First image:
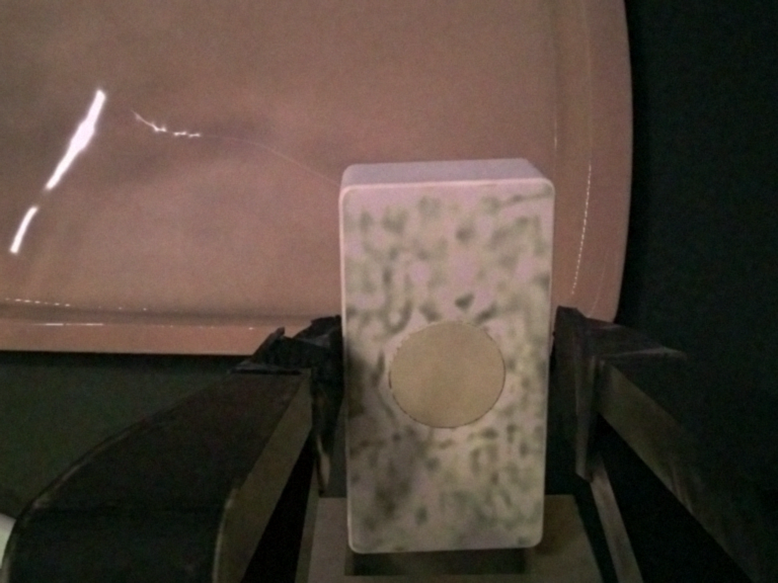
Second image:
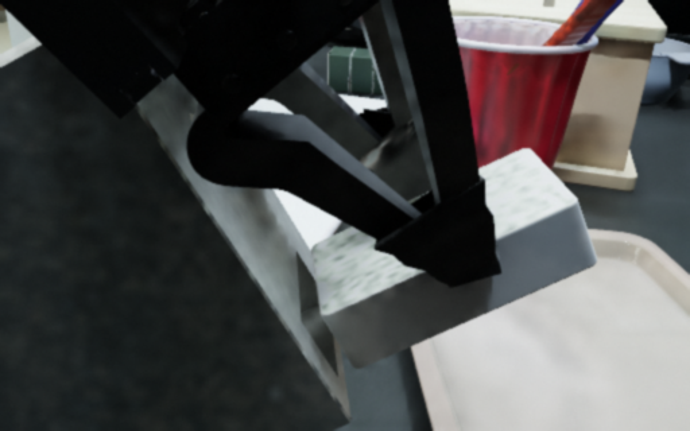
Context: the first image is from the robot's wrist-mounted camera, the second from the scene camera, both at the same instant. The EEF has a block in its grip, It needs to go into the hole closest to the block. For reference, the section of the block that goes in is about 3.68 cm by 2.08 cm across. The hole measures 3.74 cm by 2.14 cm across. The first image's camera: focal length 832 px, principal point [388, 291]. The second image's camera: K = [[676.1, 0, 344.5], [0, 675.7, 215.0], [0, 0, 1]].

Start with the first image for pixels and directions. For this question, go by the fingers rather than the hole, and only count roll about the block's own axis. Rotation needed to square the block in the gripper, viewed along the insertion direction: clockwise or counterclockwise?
Clockwise
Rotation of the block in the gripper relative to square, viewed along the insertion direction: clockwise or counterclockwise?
Counterclockwise
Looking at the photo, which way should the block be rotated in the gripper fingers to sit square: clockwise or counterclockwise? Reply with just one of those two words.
clockwise
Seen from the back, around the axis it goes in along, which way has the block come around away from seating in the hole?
Counterclockwise
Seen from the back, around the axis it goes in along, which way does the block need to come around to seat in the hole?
Clockwise
